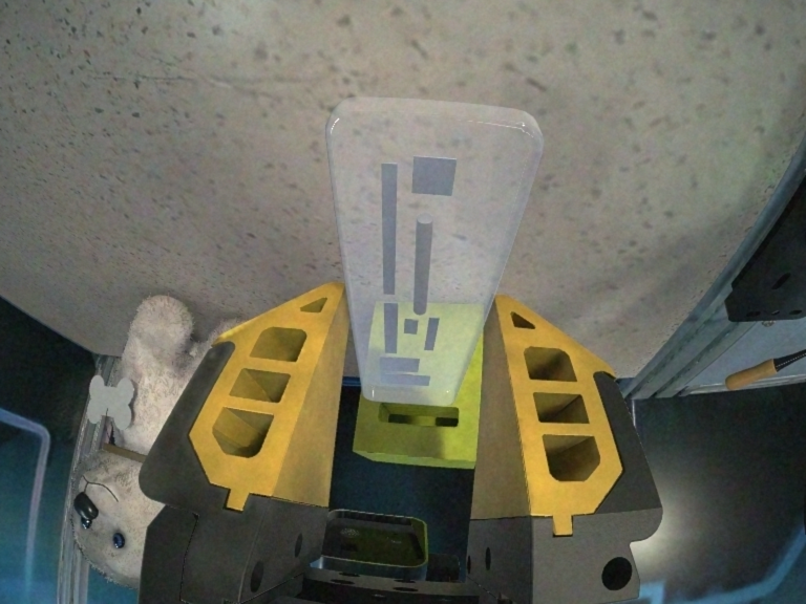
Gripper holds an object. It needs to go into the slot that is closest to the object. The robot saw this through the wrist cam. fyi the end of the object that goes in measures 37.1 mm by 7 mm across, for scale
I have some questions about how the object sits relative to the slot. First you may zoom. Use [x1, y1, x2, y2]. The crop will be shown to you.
[150, 220, 480, 550]
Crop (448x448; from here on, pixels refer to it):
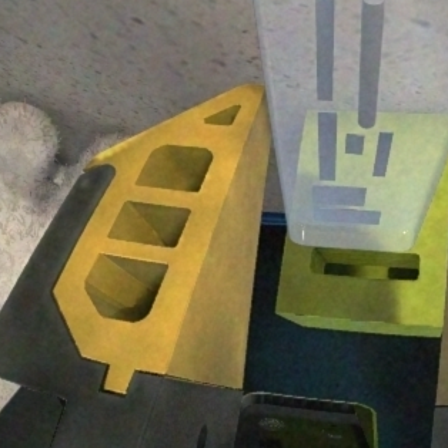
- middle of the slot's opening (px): [364, 264]
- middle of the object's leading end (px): [351, 239]
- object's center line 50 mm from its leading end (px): [359, 158]
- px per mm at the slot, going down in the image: 2.6
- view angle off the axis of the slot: 13°
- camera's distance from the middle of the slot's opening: 20.1 cm
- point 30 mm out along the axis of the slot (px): [355, 244]
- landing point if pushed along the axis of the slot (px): [363, 264]

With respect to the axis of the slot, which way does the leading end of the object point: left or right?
left

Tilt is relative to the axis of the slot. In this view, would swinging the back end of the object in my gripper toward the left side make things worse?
No

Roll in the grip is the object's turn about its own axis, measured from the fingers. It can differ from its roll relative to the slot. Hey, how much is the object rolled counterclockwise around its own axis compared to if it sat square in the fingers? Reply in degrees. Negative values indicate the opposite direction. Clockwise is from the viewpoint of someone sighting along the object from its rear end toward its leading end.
2

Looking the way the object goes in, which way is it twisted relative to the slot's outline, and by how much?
Counterclockwise, 3°

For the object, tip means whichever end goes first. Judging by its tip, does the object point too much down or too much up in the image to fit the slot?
down

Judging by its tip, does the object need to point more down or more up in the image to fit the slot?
up
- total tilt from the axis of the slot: 11°
